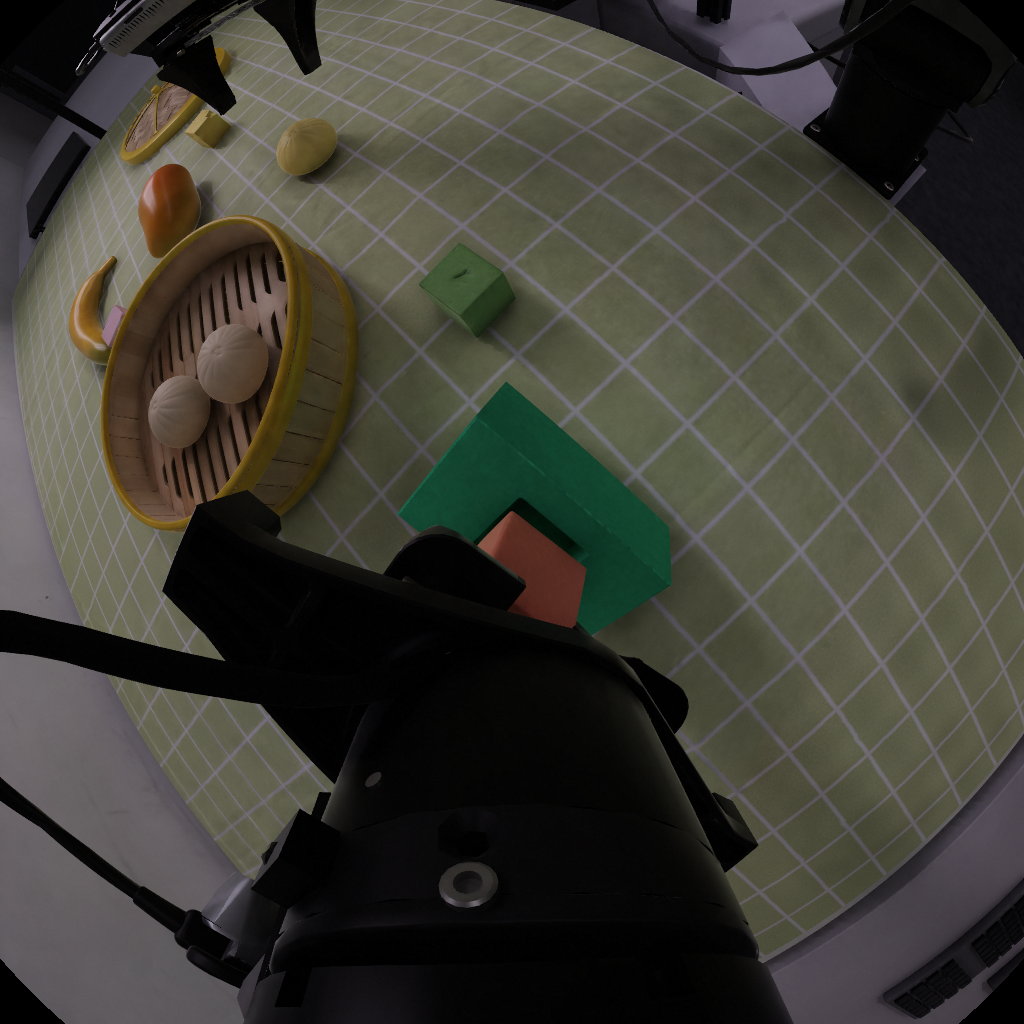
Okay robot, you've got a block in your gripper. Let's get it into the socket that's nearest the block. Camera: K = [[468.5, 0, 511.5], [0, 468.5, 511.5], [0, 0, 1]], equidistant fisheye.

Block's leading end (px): (520, 567)
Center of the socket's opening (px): (526, 551)
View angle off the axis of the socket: 39.7°
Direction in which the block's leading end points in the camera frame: [0.25, -0.53, 0.81]
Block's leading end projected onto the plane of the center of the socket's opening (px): (531, 539)

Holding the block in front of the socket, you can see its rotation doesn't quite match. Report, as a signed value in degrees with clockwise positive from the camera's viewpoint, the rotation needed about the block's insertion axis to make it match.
+1.8 degrees

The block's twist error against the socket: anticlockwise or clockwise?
The twist error is anticlockwise.

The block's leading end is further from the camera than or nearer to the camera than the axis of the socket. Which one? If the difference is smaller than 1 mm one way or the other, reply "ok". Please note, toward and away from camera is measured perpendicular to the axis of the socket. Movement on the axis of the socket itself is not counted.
Nearer

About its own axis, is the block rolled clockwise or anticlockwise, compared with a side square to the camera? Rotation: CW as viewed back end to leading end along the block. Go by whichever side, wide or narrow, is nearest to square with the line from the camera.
Clockwise
